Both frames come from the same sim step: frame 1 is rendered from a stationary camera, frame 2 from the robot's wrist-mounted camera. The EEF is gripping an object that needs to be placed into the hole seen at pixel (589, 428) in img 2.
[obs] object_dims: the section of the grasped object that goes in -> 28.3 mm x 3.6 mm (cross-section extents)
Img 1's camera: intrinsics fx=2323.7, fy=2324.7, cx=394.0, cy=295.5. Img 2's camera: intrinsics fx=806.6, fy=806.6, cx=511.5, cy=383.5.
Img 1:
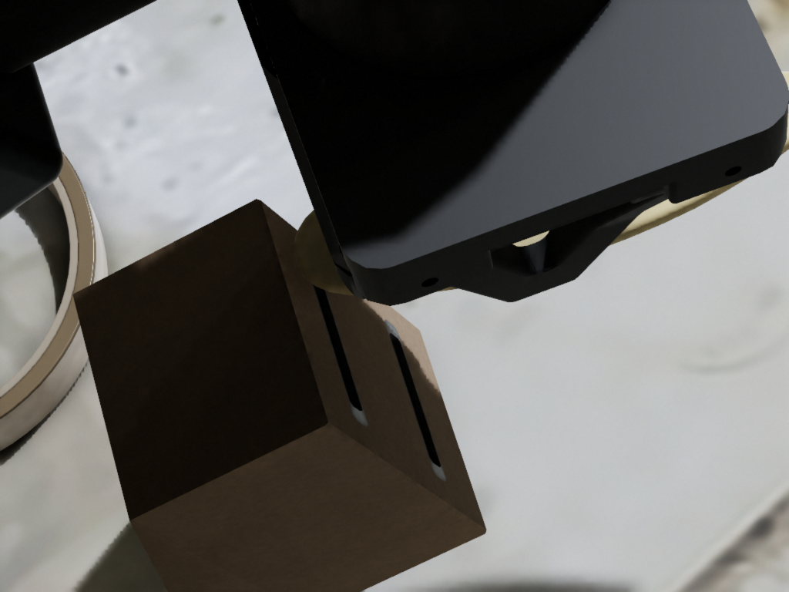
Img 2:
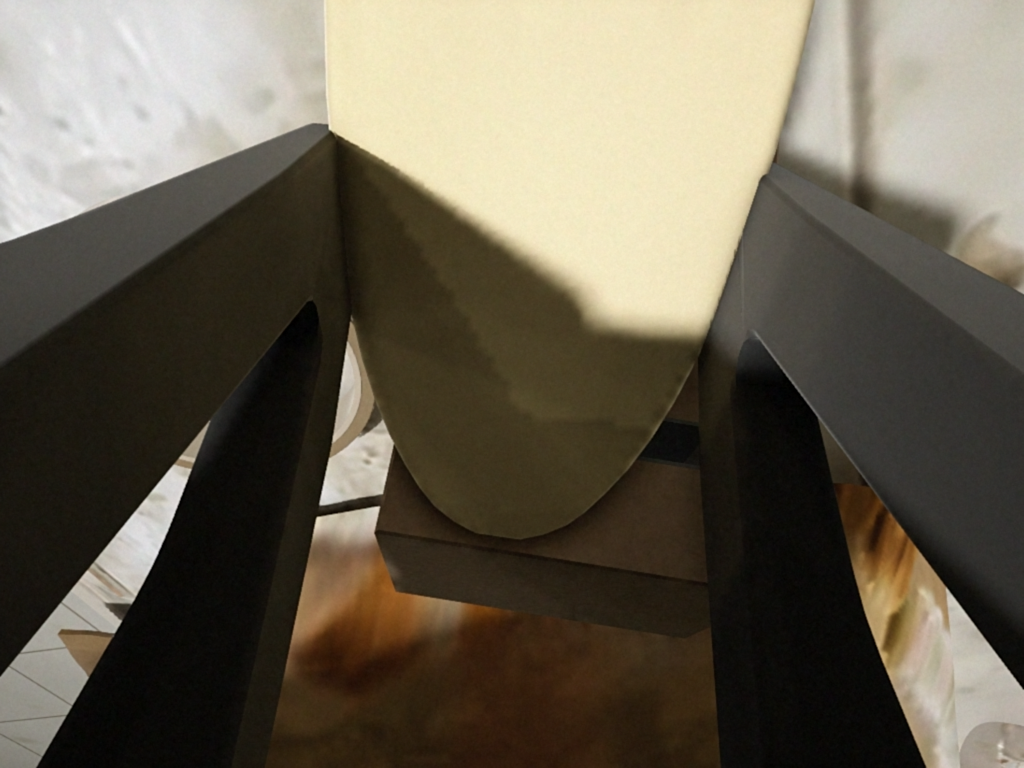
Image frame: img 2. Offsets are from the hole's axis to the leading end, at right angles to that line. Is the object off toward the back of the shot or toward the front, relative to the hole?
Toward the front
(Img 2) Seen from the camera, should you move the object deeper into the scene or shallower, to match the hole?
Deeper
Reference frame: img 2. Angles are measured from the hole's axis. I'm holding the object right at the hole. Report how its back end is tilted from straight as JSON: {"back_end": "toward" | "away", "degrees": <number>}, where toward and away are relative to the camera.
{"back_end": "away", "degrees": 20}
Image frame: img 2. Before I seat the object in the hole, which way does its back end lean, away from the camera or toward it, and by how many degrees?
Away from the camera, by 20 degrees.
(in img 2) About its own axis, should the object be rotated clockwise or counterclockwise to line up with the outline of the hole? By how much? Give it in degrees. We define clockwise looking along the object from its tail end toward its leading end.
0°
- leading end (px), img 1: (297, 261)
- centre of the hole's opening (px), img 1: (335, 339)
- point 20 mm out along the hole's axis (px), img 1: (429, 292)
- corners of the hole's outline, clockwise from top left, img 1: (308, 267), (320, 277), (363, 413), (350, 404)
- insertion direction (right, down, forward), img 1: [-0.87, 0.43, 0.25]
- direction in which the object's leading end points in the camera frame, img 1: [-0.95, 0.31, -0.08]
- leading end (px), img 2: (499, 526)
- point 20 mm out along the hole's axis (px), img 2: (619, 360)
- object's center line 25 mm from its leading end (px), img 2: (518, 373)
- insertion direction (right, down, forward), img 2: [-0.07, 0.41, 0.91]
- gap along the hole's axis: 3 mm
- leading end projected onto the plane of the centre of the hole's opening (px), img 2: (498, 532)
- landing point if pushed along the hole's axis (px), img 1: (285, 267)
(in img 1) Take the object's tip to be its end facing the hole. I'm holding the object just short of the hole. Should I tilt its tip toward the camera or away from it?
Away from the camera.
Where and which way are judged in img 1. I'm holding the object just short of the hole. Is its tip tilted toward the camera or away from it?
Toward the camera.
